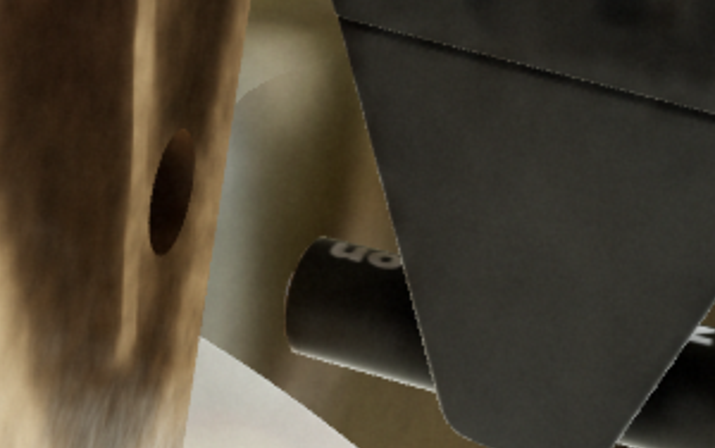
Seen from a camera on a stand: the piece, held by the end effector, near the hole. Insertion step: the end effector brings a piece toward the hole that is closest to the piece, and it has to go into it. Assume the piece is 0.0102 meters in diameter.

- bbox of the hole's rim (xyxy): [148, 128, 194, 256]
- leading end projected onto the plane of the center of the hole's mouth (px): (177, 264)
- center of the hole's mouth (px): (172, 192)
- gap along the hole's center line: 10.6 mm
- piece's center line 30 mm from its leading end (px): (671, 387)
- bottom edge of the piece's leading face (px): (279, 346)
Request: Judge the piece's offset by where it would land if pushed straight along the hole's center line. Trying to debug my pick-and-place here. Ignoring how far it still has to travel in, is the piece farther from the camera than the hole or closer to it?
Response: Farther
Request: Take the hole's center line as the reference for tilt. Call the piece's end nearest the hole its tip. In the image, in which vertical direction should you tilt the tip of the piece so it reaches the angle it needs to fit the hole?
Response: Down
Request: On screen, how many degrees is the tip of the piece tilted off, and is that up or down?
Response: 2°, up
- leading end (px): (292, 290)
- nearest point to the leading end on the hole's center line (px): (293, 216)
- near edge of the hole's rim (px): (152, 186)
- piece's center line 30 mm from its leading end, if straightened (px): (674, 375)
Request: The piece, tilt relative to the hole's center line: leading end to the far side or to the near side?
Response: far side
